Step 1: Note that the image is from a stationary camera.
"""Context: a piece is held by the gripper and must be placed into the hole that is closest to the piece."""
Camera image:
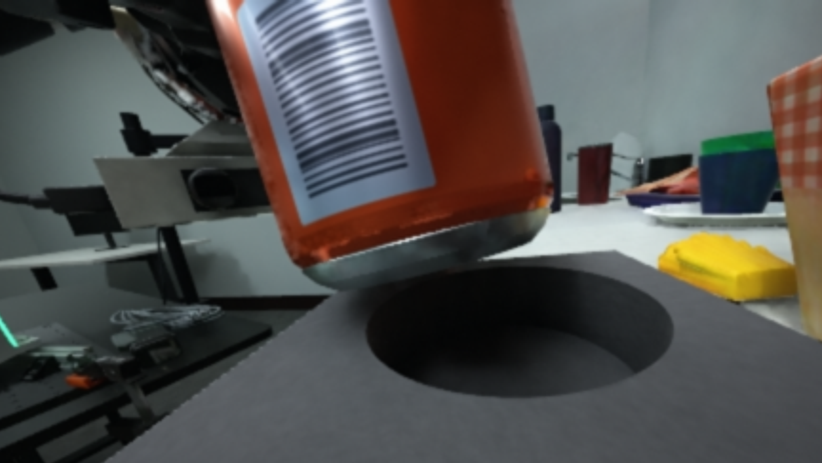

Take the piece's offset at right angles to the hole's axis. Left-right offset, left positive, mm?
17 mm
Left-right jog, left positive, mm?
-17 mm
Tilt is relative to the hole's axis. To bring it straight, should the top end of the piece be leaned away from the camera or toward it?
Lean it 10 degrees toward the camera.
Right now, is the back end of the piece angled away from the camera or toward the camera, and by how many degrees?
Away from the camera, 10 degrees
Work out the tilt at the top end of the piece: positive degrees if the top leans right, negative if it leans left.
-9°
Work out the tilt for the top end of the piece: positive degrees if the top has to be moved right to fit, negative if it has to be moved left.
+9°
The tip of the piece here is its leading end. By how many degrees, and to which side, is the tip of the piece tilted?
9° to the right
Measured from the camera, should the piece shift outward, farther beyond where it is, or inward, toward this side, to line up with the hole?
Inward
